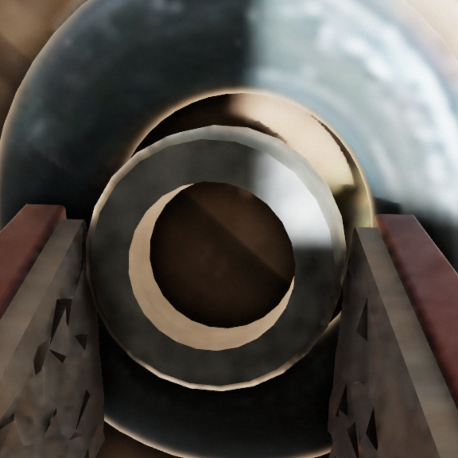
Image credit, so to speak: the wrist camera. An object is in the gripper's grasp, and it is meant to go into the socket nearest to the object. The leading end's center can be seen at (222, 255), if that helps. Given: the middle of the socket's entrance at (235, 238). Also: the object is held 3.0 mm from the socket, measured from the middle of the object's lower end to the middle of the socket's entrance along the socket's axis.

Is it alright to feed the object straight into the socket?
Yes. It's lined up and straight, so slide it straight in.
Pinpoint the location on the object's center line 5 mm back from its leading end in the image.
(216, 263)
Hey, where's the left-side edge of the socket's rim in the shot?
(68, 236)
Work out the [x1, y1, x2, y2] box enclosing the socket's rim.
[68, 51, 409, 399]
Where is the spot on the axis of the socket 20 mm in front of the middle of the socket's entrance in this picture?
(207, 272)
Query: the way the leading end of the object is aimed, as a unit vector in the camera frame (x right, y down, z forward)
[0.09, -0.32, 0.94]
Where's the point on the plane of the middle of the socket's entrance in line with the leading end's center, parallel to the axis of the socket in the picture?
(226, 251)
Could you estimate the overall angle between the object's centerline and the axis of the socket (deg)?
0°
